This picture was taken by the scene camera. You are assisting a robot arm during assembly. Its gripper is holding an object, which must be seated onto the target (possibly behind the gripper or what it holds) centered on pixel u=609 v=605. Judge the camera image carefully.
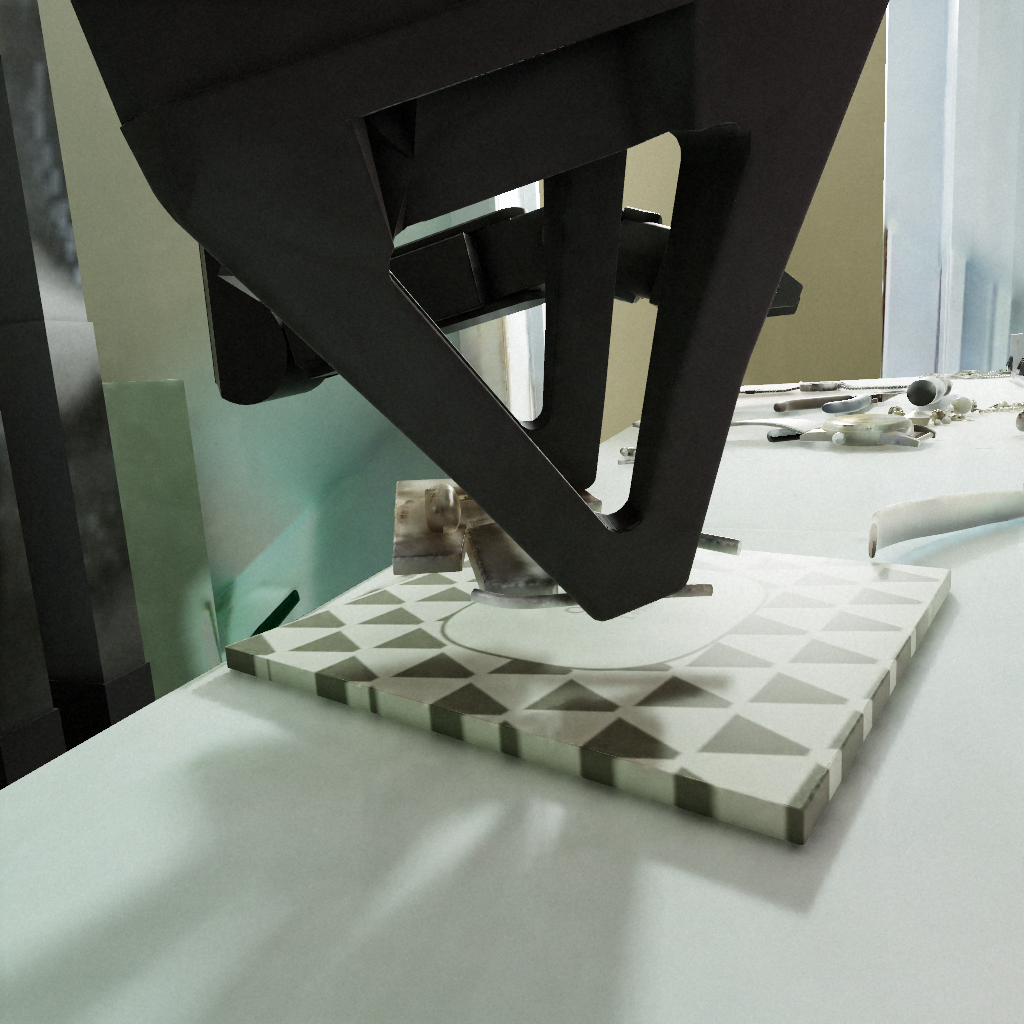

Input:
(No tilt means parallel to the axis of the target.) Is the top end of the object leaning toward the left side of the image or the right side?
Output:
Right side

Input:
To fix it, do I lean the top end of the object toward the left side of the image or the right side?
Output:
Left side

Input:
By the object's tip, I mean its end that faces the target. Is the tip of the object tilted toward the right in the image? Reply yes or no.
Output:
no

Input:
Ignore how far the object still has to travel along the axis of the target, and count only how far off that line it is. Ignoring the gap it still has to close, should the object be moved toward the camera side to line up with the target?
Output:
No

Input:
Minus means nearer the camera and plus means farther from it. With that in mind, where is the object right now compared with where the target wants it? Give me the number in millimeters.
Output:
-3.4 mm

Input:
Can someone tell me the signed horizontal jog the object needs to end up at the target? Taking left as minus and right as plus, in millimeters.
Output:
+12.7 mm

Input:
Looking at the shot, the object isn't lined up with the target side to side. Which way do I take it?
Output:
Right

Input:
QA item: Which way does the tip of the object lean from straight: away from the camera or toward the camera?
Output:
The tip leans 12.7° away from the camera.

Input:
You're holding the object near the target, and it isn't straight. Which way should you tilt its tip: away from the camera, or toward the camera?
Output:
toward

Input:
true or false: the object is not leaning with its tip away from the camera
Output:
false
